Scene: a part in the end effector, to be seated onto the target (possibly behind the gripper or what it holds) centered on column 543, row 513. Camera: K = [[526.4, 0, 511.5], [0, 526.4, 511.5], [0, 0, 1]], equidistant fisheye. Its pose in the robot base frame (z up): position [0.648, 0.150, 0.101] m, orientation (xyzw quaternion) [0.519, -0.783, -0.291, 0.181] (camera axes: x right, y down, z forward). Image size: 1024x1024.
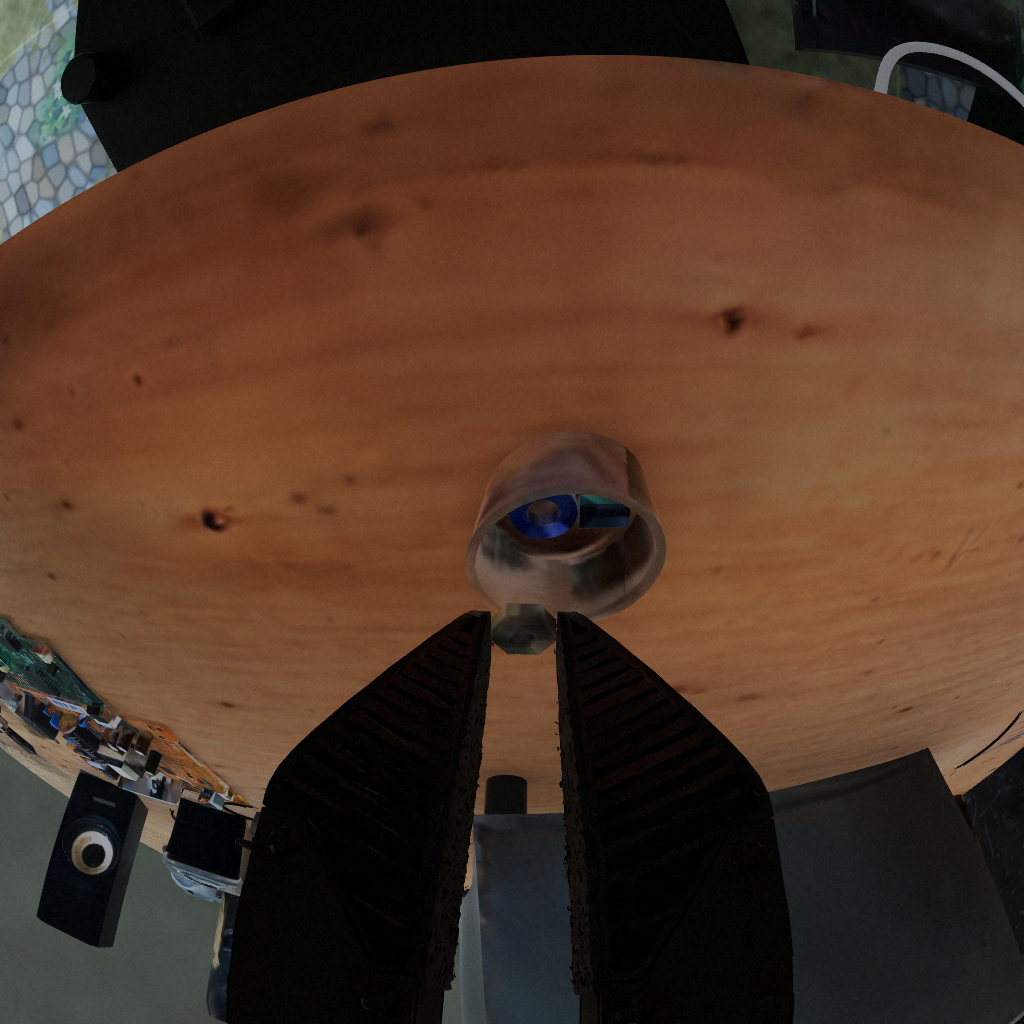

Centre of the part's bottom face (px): [523, 619]
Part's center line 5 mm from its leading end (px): [523, 640]
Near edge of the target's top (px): [543, 486]
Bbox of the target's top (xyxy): [509, 486, 577, 538]
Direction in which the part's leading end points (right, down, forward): [0.04, -0.71, 0.71]
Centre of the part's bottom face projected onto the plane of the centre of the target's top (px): [523, 531]
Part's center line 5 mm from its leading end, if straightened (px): [523, 639]
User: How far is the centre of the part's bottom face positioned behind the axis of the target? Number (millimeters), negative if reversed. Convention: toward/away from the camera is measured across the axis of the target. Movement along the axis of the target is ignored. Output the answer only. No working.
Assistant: 5.3
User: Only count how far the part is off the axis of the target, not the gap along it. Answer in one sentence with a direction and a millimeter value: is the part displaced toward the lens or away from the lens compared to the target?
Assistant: It is displaced 5.3 mm away from the lens.
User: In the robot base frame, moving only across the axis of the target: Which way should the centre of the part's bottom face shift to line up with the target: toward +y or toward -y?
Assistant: -y
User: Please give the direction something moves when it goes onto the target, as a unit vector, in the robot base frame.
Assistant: [0.00, 0.00, -1.00]
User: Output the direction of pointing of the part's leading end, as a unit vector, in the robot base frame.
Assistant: [0.07, -0.05, -1.00]
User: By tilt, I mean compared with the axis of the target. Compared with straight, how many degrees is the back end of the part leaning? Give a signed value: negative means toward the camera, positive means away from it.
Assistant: +4.9°
